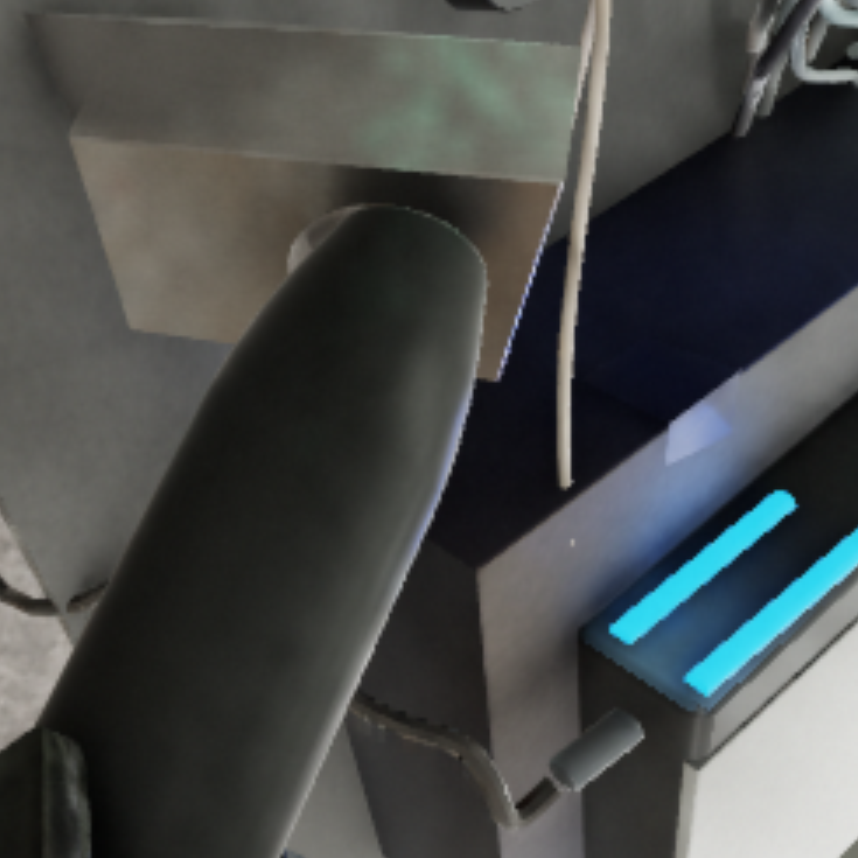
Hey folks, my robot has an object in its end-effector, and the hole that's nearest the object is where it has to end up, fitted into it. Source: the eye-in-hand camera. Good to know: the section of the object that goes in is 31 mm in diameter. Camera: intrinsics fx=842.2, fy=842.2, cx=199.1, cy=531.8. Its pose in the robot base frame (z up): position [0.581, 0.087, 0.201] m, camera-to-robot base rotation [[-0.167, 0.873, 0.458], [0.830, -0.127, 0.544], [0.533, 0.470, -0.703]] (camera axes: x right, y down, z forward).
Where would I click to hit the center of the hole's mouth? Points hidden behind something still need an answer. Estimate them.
(382, 277)
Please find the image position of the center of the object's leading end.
(413, 252)
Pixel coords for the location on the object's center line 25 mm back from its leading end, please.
(348, 388)
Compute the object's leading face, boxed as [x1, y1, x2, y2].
[340, 198, 490, 299]
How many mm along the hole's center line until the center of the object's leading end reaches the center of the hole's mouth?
4.7 mm
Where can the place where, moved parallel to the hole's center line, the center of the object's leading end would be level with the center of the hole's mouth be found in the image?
(417, 230)
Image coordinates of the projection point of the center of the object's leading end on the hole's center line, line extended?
(377, 298)
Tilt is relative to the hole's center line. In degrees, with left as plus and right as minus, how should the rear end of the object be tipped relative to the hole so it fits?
-12°
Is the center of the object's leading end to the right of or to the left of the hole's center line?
Right
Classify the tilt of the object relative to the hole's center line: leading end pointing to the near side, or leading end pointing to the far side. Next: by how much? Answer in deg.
12 degrees to the near side
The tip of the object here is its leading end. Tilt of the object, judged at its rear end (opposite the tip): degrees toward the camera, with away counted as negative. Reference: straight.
-12°
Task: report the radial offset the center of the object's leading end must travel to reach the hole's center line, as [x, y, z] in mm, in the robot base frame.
[9.5, 3.4, -8.1]
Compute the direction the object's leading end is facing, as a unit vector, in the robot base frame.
[-0.78, 0.55, -0.29]
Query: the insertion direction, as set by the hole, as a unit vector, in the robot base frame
[-0.65, 0.53, -0.54]
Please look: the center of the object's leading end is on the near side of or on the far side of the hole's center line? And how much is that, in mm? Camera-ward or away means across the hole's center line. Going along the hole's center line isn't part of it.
12.3 mm to the near side
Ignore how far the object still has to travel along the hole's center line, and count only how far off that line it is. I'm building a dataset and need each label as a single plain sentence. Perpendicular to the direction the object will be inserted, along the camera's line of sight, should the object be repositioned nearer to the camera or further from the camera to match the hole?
It should be repositioned further from the camera.
